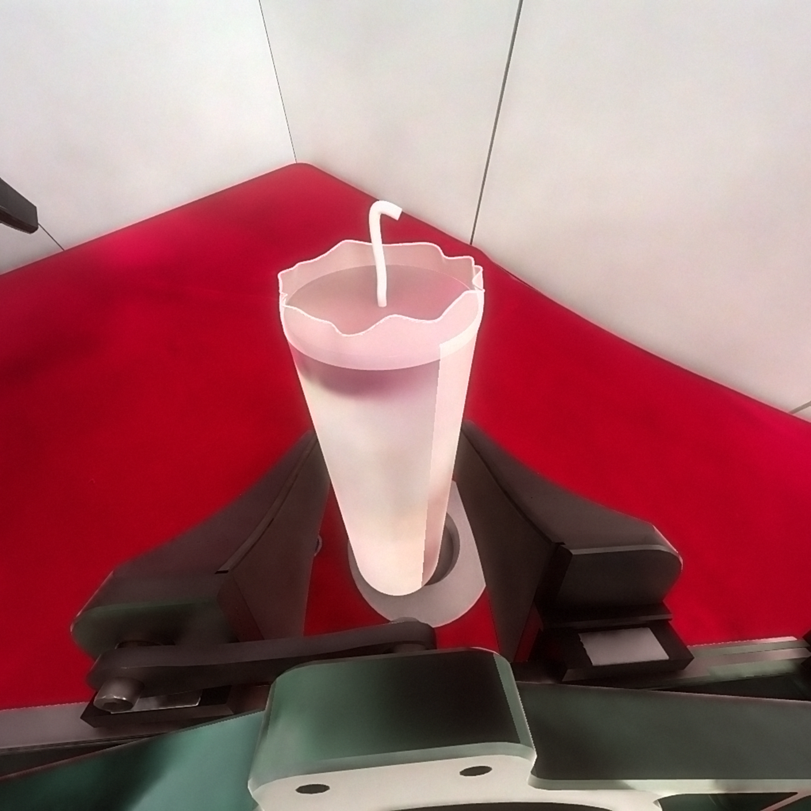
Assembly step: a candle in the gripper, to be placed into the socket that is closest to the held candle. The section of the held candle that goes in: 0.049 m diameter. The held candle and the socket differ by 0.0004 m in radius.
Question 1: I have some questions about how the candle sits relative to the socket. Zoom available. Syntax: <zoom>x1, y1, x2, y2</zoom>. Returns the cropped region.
<zoom>170, 280, 650, 760</zoom>
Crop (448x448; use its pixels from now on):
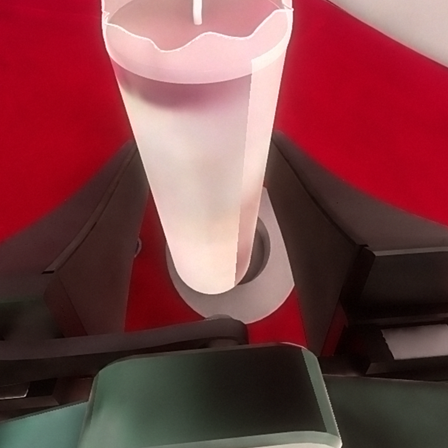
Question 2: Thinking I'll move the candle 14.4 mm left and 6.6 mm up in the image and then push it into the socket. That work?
No. That move goes the wrong way. Tilt the candle's top 14 degrees down in the image, pivoting on its leading end. Move the candle 14.4 mm right and 6.6 mm up in the image. Then guide it straight in.
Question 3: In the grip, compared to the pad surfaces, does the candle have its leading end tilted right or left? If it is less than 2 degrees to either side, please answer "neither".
neither
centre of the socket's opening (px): x=233, y=242
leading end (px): x=211, y=251
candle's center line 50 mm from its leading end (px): x=209, y=213
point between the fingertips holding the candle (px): x=206, y=152
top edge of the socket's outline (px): x=232, y=205
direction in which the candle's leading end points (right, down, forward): [0.00, 0.72, 0.70]
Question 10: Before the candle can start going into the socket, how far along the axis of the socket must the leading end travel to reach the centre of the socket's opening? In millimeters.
Can't tell exactly from nearly end-on: probably 0 to 22 mm. A look from the side would settle it.
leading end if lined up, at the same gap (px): x=234, y=240
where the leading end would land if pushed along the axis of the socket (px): x=211, y=253
